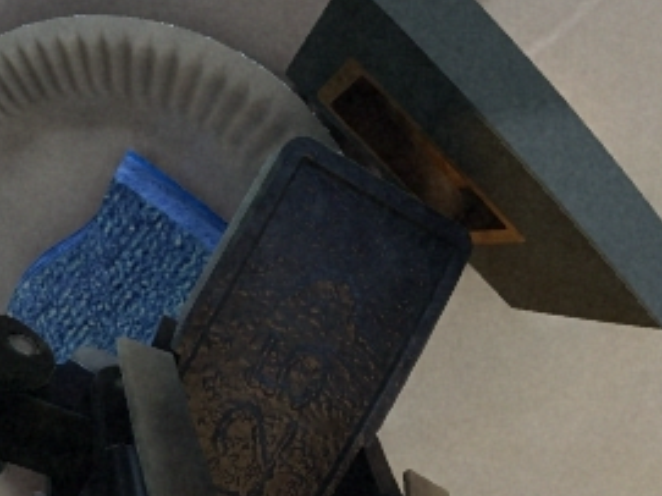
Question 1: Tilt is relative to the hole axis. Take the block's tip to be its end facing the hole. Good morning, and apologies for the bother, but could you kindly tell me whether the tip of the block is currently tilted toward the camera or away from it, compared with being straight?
Toward

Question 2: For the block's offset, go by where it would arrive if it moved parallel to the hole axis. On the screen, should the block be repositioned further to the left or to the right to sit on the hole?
It should be repositioned further to the right.

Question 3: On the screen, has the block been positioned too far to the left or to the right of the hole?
It has been positioned too far to the left.

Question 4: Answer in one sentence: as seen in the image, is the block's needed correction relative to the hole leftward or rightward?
Its needed correction is rightward.

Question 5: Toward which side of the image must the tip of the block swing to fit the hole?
Right
